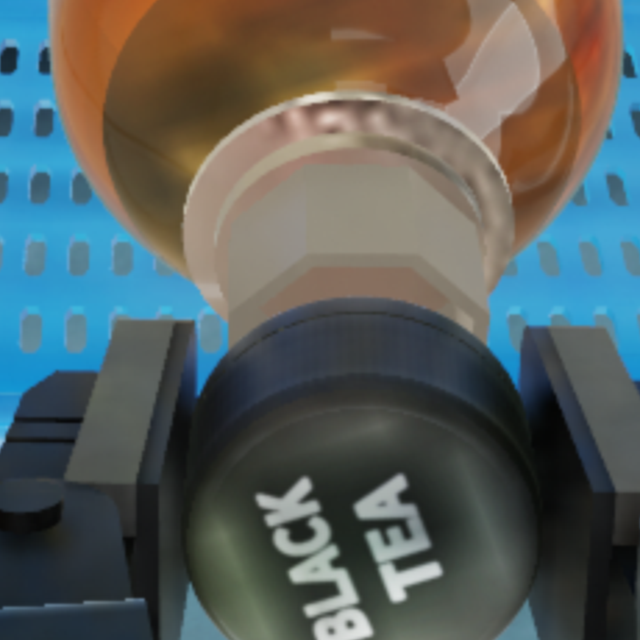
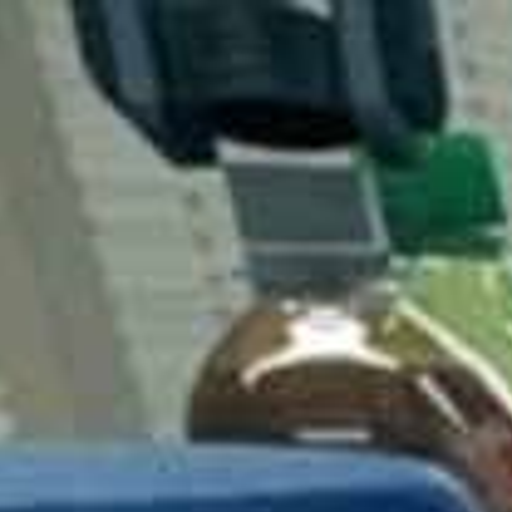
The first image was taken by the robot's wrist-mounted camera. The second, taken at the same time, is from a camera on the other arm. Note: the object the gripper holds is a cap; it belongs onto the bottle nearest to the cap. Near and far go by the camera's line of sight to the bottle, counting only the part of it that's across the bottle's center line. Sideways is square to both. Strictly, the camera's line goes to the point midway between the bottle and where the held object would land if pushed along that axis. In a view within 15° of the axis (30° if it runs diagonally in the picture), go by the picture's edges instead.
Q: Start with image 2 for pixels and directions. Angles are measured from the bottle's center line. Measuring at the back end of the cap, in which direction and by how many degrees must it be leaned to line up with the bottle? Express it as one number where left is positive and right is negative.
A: +2°

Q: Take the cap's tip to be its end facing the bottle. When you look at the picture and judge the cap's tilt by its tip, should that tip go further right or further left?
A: The tip should go further right.

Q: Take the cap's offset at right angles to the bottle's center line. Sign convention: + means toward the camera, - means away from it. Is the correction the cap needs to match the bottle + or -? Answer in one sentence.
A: The correction is -.

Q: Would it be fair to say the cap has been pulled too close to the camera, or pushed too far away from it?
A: pulled

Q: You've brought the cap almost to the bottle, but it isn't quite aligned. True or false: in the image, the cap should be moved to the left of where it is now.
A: False

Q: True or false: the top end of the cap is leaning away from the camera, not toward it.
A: True

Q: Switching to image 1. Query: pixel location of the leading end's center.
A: [358, 449]

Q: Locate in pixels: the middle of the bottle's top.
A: [356, 355]

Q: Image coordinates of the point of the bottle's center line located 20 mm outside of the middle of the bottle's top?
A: [367, 520]

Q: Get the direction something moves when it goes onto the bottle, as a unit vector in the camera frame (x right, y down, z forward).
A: [-0.01, -0.61, 0.79]

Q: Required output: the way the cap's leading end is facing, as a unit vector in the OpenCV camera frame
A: [0.02, -0.38, 0.93]

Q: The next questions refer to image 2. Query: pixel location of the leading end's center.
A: [278, 125]

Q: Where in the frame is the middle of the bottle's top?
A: [296, 166]

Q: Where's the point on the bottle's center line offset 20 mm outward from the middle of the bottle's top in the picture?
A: [265, 38]

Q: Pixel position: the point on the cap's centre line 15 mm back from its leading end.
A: [258, 32]

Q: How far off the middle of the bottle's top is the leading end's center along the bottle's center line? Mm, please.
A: 6.3 mm

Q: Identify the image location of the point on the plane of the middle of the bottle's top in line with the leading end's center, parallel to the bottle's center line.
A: [288, 165]

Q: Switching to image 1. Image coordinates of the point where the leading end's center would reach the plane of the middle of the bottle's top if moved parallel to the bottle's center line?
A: [355, 401]

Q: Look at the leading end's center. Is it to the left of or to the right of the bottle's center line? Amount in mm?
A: Left, 0.3 mm
